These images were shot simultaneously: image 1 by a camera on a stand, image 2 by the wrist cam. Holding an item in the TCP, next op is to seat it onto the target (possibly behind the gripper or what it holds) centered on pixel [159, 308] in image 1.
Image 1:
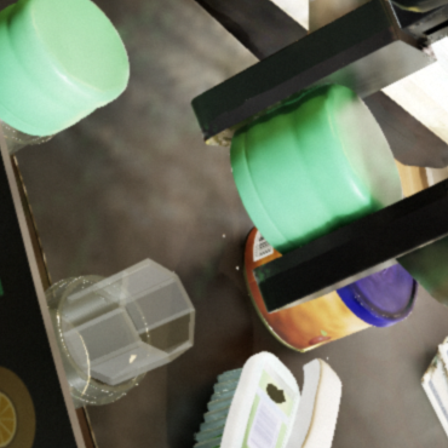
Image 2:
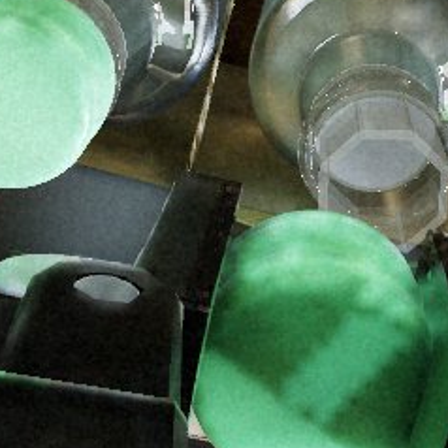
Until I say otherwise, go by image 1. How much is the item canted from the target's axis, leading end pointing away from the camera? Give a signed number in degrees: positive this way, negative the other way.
-4.1
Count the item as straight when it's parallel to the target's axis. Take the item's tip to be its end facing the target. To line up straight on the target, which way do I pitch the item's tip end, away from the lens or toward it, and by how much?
Away from the lens, 4.1°
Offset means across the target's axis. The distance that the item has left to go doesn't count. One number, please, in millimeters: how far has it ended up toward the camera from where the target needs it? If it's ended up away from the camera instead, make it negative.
+3 mm
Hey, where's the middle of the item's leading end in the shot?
(274, 193)
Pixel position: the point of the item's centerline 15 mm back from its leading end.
(350, 157)
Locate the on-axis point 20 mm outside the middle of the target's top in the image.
(242, 272)
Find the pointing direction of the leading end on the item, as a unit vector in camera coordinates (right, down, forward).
[-0.87, 0.38, 0.30]
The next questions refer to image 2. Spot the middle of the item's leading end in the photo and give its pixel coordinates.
(311, 312)
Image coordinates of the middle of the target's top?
(383, 193)
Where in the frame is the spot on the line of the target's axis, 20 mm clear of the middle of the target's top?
(392, 248)
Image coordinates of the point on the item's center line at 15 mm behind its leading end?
(311, 369)
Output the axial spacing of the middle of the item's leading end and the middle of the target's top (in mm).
34 mm
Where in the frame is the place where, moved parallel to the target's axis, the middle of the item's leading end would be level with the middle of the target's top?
(313, 205)
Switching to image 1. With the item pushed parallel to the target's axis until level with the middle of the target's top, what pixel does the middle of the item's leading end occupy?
(127, 264)
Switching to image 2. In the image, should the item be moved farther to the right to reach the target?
Yes
